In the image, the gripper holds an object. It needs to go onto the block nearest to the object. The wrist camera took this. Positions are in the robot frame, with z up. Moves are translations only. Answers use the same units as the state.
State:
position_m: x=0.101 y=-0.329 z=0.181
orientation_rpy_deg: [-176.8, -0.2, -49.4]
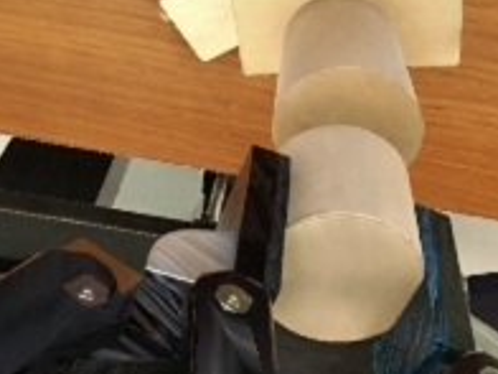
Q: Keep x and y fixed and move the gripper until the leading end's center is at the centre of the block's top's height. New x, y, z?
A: x=0.101 y=-0.329 z=0.171
